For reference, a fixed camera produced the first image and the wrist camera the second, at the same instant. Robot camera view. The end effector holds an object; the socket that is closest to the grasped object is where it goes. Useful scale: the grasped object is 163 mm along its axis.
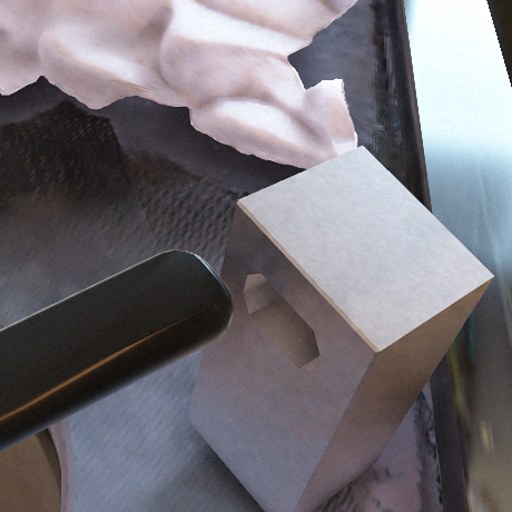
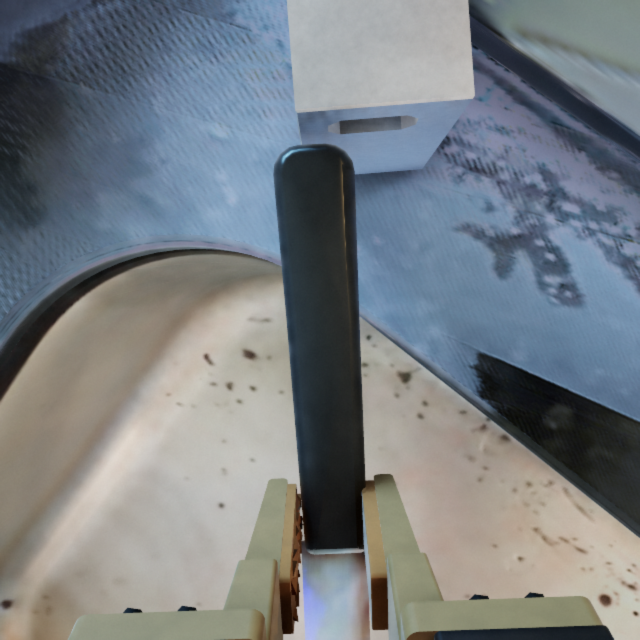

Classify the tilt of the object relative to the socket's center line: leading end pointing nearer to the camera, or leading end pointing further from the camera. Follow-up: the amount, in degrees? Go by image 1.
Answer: Nearer, 2°

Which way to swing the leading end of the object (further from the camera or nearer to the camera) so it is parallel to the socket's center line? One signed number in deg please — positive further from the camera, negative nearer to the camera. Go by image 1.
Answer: +2

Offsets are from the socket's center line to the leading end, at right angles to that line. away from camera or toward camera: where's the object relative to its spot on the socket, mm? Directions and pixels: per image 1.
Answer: away from camera, 7.5 mm

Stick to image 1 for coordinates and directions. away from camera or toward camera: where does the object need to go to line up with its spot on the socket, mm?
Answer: toward camera, 7.5 mm

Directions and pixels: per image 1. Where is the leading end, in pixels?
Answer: (216, 281)

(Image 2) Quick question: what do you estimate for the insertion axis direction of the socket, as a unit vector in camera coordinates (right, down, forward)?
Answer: [-0.08, -1.00, -0.03]

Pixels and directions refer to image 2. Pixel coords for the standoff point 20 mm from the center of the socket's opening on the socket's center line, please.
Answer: (379, 217)

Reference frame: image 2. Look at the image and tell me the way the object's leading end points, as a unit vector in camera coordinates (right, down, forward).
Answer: [-0.06, -1.00, -0.05]

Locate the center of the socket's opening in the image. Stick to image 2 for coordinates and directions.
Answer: (372, 125)

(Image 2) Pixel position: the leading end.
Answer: (311, 146)

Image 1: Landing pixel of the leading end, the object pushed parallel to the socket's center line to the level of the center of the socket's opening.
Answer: (230, 274)

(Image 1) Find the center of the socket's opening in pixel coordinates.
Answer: (280, 322)

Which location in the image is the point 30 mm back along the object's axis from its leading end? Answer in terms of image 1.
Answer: (56, 360)

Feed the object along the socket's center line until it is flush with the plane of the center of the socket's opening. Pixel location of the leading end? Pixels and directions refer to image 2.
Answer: (310, 132)

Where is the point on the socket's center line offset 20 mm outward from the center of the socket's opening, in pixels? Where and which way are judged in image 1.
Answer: (183, 377)
